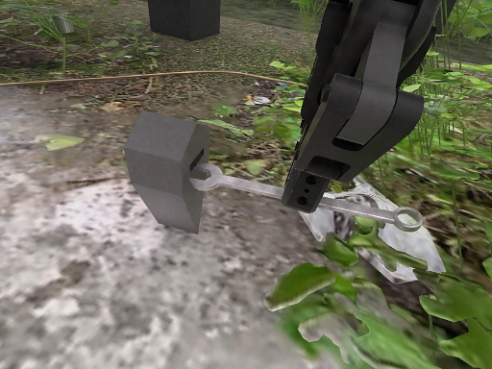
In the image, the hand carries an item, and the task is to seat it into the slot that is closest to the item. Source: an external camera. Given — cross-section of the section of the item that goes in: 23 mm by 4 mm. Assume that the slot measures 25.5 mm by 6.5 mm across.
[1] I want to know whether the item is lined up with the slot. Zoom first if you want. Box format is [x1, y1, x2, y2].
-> [140, 90, 330, 280]
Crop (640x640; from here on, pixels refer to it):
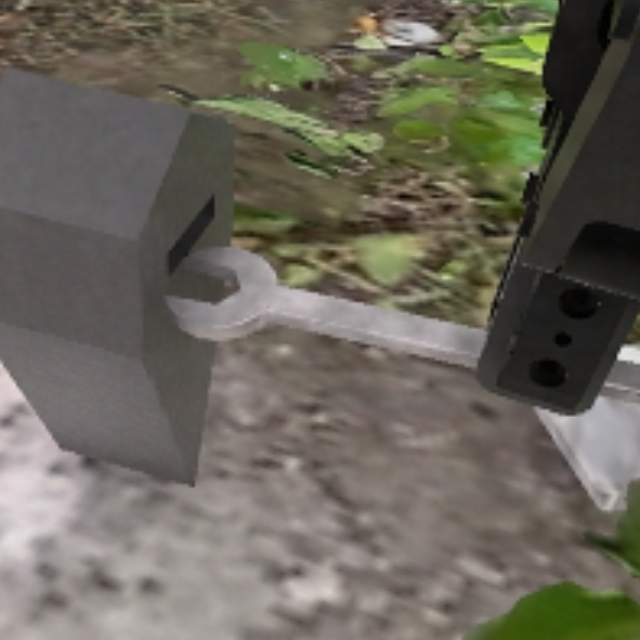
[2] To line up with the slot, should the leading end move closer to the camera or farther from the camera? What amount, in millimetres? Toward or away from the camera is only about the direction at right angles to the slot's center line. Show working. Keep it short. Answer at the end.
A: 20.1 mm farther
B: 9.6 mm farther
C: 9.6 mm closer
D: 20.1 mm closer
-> Leading end at [174, 281], slot at [192, 234]
Gap along the axis ≈ 2.1 mm
Pushed straight in, it lands at [165, 279]
Its miss has a component of 15.6 px closer to the camera
Scale that way ≈ 1.63 px/mm
Offset = 15.6 / 1.63 = 9.6 mm
Answer: B
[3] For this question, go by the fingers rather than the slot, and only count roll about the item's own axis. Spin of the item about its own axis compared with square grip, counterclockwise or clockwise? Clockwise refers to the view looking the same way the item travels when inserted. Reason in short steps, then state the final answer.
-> Across its leading end, its midline runs from [160, 307] to [188, 257]
Square in the fingers, that would run from [159, 303] to [188, 261]
So it's rolled about 8° counterclockwise
Answer: counterclockwise
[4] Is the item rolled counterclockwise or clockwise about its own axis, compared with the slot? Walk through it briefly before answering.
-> Across its leading end, its midline runs from [160, 307] to [188, 257]
Matched to the slot, that would run from [159, 302] to [188, 261]
So it's rolled about 9° counterclockwise
Answer: counterclockwise
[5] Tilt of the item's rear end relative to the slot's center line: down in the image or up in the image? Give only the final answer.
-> up
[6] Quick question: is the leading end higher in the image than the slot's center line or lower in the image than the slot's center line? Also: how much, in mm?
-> lower, 10.4 mm
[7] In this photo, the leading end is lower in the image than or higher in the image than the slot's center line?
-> lower
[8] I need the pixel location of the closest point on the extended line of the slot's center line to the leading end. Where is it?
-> [201, 236]
